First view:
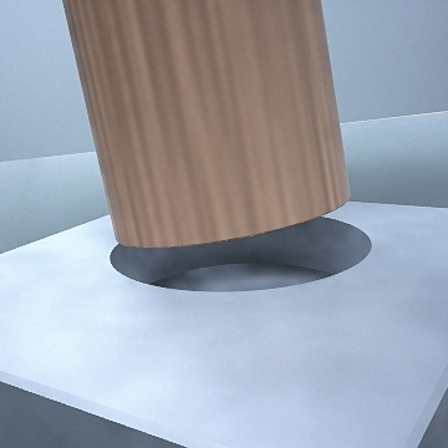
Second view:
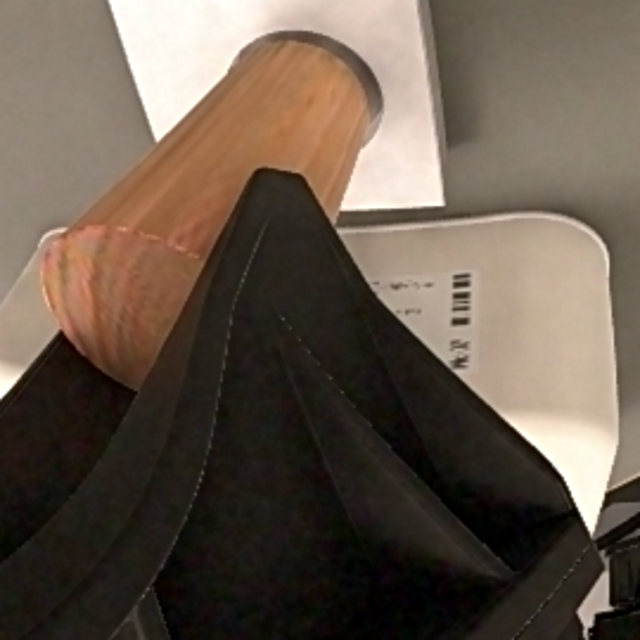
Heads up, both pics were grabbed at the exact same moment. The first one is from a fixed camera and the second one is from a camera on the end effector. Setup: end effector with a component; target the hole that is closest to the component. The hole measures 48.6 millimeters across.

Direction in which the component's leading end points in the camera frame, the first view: [0.19, 0.97, 0.17]
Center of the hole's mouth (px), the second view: [302, 101]
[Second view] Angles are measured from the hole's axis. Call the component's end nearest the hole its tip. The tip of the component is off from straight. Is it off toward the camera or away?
away
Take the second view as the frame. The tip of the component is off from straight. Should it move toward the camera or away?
toward
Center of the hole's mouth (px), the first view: [238, 243]
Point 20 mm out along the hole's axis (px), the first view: [232, 138]
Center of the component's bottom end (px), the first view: [231, 215]
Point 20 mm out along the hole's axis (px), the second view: [285, 140]
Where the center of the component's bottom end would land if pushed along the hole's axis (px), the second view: [298, 100]
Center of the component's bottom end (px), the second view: [294, 110]
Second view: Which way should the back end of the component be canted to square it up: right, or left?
It should be canted right.
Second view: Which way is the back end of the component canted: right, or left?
It's canted left.
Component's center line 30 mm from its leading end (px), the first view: [201, 51]
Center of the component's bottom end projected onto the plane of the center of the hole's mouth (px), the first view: [233, 244]
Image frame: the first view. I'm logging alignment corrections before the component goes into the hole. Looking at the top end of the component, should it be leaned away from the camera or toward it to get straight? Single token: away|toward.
toward
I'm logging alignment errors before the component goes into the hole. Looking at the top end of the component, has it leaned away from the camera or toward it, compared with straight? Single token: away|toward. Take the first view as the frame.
away
